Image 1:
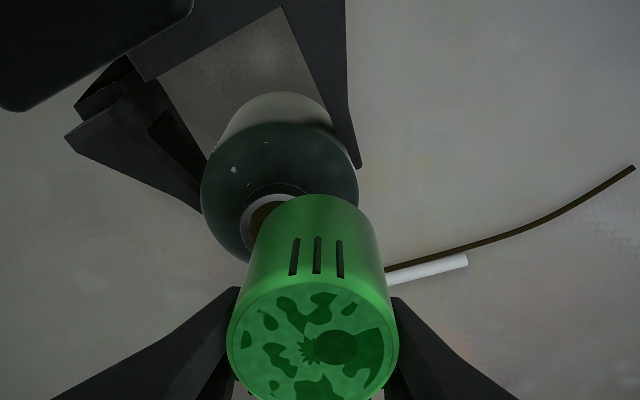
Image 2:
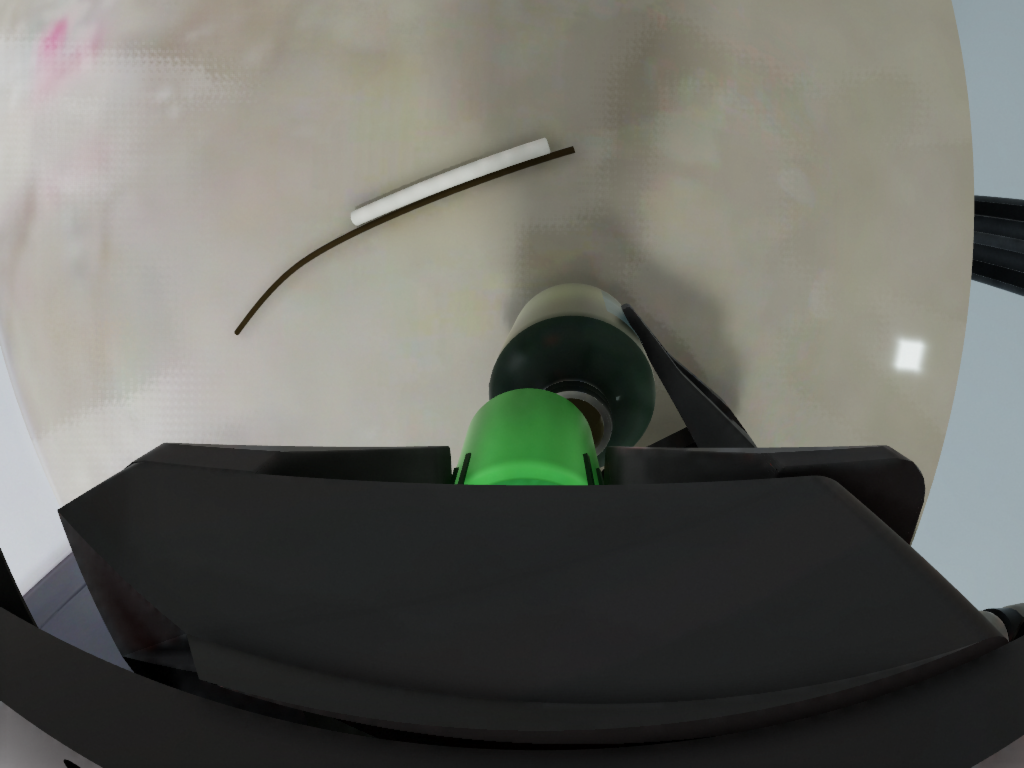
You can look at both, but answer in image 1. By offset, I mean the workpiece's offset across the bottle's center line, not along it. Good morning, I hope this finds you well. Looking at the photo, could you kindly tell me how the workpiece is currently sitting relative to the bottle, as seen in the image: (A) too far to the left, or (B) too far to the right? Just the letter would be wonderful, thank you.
B

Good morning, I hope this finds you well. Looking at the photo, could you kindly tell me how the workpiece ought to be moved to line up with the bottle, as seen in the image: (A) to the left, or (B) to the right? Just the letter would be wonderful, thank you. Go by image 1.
A

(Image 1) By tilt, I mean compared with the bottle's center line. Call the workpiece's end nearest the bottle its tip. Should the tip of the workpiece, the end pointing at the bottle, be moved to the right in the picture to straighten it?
No

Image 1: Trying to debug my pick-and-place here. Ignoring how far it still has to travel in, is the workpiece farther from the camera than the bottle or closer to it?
Farther
